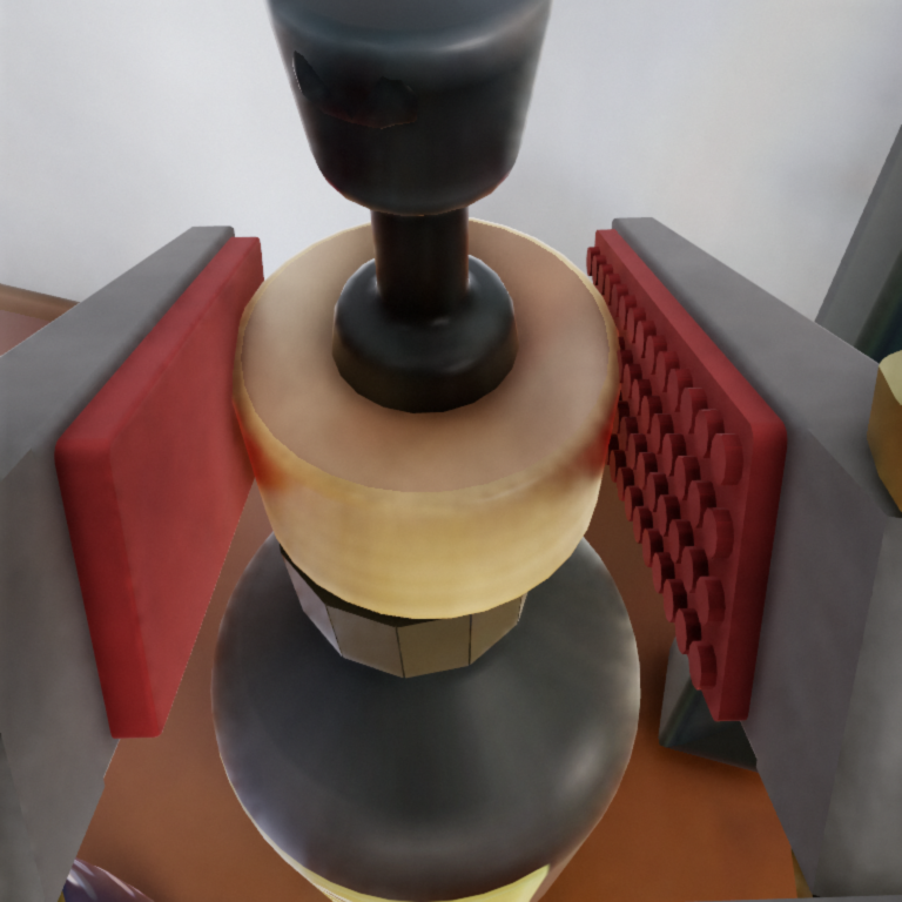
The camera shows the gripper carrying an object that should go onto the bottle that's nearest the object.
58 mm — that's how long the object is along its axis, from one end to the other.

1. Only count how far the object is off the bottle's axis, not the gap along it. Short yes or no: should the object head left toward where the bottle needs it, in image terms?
Yes

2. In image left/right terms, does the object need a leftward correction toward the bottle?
Yes
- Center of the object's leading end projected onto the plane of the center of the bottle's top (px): (432, 491)

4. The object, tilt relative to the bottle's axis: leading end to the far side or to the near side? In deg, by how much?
Near side, 6°
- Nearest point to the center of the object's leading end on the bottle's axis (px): (406, 477)
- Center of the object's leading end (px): (431, 473)

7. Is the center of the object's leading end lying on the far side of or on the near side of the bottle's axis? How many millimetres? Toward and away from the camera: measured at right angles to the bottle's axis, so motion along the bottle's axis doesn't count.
Far side, 0.4 mm

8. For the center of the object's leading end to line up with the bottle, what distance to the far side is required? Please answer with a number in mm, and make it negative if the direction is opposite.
-0.4
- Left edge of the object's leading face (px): (264, 485)
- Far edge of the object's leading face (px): (420, 349)
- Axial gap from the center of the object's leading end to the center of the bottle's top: 4.5 mm
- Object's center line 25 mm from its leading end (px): (424, 318)

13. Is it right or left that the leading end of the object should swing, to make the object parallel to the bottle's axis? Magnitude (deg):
0°
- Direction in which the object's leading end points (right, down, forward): [0.01, 0.59, 0.81]
